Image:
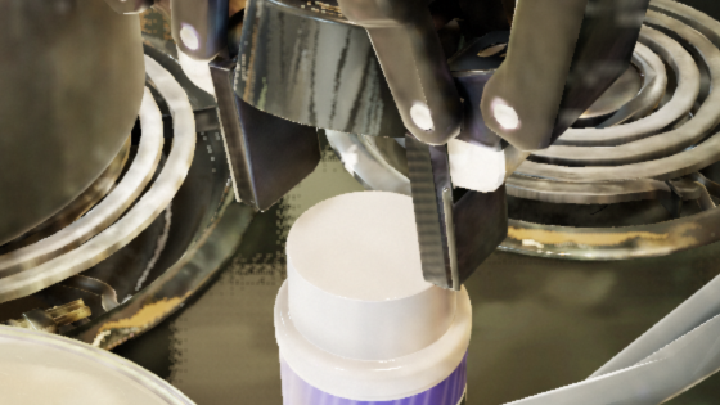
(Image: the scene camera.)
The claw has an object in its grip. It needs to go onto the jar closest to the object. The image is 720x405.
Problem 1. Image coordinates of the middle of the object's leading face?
(344, 103)
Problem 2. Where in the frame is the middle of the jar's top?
(372, 242)
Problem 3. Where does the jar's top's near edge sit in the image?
(373, 299)
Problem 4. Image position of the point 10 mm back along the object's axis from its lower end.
(352, 54)
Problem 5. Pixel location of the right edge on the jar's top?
(459, 240)
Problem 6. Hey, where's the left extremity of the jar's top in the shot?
(284, 243)
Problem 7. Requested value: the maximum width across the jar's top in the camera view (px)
172
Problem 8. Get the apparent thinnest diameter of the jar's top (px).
108
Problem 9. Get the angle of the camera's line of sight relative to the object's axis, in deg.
76.2
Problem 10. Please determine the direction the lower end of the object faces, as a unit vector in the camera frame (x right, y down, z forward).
[-0.16, 0.94, 0.30]
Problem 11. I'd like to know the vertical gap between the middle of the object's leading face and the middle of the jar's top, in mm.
44.1
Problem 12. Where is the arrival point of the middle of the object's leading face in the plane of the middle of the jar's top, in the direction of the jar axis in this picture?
(347, 275)
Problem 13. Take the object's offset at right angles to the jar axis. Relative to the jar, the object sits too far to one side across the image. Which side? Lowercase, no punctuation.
left
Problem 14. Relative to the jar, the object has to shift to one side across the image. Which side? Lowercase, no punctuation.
right
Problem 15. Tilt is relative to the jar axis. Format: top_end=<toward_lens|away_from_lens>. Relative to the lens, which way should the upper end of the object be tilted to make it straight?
top_end=toward_lens
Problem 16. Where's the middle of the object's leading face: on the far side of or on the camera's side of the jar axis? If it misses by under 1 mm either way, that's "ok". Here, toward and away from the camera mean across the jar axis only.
camera's side
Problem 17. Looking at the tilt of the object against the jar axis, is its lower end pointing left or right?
left
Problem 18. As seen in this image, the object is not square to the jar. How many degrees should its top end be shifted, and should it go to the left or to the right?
10.3 degrees, to the left
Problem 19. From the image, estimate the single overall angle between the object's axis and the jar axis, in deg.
21.9
